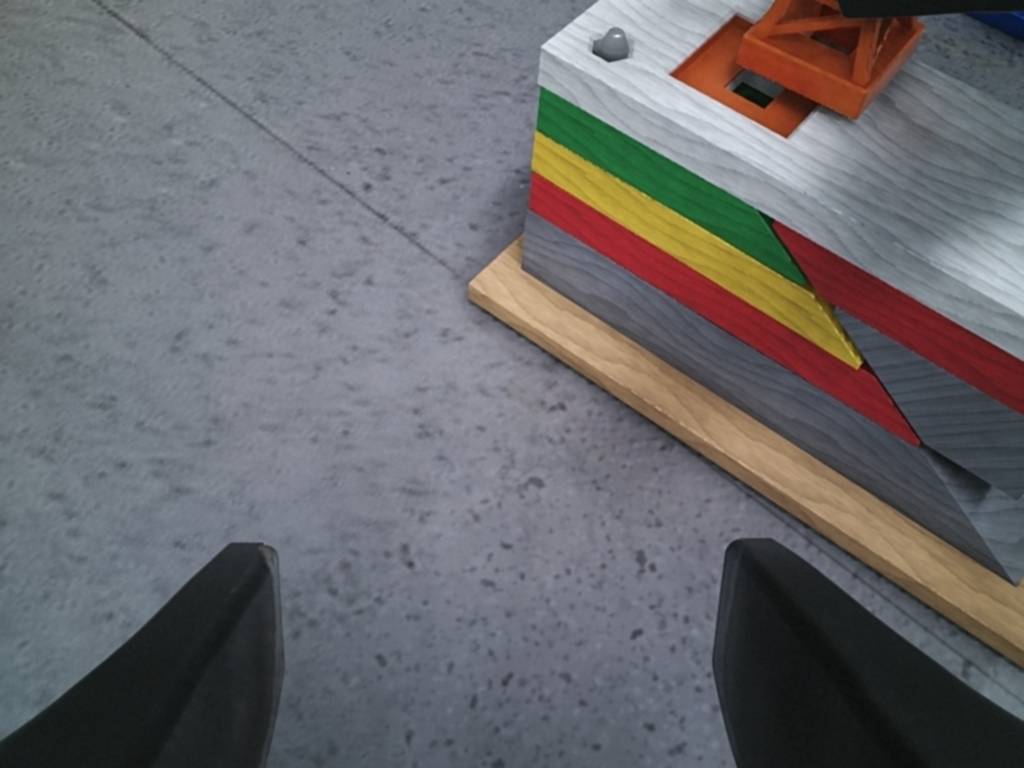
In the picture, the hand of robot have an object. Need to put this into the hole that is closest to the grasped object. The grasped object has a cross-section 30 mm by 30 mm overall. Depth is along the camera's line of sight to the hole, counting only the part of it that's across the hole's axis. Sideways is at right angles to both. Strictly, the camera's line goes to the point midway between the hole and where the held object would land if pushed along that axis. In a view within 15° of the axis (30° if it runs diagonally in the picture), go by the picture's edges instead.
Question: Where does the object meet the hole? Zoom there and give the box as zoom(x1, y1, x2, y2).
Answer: zoom(494, 0, 1024, 530)
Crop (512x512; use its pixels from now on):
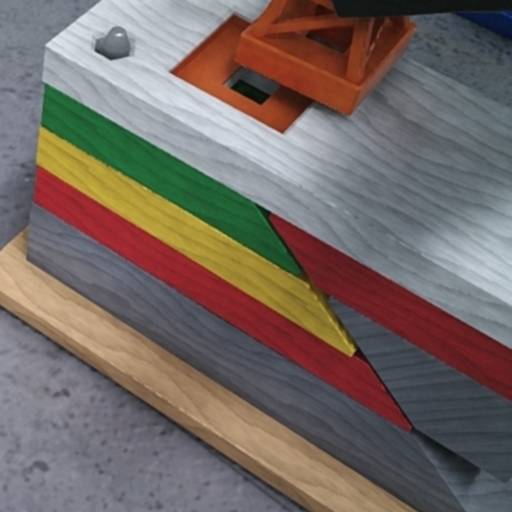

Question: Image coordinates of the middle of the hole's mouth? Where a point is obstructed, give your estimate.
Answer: x=258, y=66

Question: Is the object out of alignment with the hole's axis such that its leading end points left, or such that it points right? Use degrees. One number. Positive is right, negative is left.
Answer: 2

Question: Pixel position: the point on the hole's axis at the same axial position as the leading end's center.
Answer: x=260, y=59

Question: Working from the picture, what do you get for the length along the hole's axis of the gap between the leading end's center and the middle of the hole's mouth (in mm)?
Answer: 2.0

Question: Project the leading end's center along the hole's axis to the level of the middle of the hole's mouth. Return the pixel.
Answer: x=316, y=65

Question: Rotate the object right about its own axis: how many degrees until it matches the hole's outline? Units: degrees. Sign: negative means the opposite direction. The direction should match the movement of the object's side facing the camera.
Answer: -1

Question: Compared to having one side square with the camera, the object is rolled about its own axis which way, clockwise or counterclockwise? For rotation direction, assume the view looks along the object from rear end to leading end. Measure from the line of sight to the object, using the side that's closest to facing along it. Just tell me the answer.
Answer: clockwise

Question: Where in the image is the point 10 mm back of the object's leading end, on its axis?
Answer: x=332, y=21

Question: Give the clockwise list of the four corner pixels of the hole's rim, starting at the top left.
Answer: x=164, y=69, x=235, y=5, x=350, y=63, x=284, y=133

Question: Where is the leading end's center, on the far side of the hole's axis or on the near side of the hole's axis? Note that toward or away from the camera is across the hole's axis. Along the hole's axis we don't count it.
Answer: far side

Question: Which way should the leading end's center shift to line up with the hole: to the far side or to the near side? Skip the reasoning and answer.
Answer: near side

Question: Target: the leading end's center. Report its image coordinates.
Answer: x=319, y=58

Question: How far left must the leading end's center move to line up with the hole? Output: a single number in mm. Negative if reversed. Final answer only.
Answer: 12.7

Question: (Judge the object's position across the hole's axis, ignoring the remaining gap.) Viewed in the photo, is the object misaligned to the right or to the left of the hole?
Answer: Right
